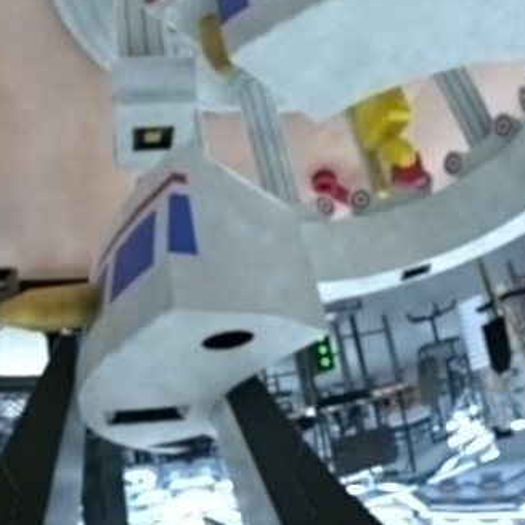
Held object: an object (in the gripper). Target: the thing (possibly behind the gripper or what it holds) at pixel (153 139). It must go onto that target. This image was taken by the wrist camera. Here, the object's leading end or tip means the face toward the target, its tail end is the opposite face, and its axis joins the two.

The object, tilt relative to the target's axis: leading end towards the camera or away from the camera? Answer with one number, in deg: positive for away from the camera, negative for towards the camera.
9
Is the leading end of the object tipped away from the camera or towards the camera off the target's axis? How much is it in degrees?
9 deg away
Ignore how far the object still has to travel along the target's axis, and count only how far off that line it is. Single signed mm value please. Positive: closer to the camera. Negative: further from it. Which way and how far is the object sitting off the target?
-1.9
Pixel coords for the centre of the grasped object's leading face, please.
(170, 304)
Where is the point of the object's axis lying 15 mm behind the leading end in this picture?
(177, 361)
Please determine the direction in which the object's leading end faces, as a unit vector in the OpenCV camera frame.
[-0.12, -0.78, 0.62]
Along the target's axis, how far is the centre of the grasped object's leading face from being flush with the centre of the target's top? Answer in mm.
48.6 mm
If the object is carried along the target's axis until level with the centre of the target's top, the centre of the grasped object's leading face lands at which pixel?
(152, 143)
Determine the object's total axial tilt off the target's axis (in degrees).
9
